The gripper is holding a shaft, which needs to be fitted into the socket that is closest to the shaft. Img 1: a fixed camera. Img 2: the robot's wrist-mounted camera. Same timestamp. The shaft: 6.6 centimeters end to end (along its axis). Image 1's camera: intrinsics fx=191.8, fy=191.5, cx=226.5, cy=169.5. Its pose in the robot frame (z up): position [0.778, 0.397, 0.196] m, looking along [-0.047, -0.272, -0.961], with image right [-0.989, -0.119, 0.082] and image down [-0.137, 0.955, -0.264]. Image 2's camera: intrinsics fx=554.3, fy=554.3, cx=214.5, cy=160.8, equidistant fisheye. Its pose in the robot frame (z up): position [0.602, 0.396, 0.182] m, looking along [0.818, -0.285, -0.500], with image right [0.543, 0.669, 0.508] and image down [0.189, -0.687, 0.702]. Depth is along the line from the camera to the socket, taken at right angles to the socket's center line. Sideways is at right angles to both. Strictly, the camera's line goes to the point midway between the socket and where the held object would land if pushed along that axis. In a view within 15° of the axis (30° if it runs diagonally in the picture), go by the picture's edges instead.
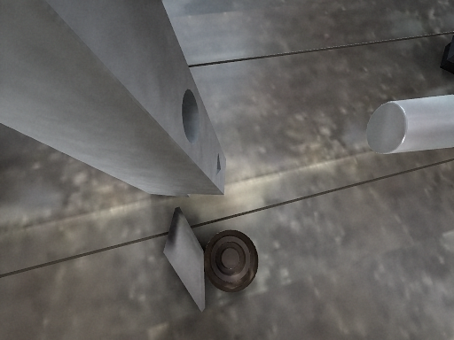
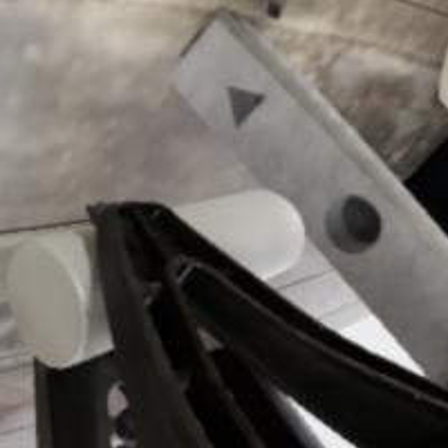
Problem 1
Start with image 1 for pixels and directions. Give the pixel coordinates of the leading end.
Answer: (382, 129)

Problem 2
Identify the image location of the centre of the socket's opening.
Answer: (192, 118)

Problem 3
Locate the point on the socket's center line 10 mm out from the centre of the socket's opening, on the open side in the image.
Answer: (216, 117)

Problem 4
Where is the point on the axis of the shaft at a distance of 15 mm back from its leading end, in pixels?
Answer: (425, 125)

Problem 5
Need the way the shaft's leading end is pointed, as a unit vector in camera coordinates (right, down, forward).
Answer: [-0.99, 0.07, 0.07]

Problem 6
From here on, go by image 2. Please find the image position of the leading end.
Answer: (267, 230)

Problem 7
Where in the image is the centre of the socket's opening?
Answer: (352, 223)

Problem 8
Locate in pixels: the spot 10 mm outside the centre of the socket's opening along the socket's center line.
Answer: (345, 227)

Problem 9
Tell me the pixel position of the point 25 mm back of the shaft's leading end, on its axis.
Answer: (207, 250)

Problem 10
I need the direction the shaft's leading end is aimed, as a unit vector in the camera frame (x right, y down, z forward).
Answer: [0.55, -0.05, 0.83]

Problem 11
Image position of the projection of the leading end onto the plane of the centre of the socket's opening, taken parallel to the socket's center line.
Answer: (344, 205)

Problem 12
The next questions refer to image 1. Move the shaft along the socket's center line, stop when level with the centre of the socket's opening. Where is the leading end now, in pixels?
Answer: (196, 132)

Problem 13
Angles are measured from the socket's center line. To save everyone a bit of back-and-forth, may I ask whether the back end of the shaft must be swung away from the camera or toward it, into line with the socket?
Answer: Toward

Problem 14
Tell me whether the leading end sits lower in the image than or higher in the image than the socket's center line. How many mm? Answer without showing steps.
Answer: 6 mm lower

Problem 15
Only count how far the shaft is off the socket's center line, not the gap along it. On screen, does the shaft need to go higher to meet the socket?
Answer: Yes

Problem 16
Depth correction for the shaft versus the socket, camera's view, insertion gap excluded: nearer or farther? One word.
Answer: nearer

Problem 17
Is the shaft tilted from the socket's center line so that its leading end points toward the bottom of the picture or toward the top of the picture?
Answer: Down

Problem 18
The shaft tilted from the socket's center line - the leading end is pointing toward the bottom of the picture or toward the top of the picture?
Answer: Down
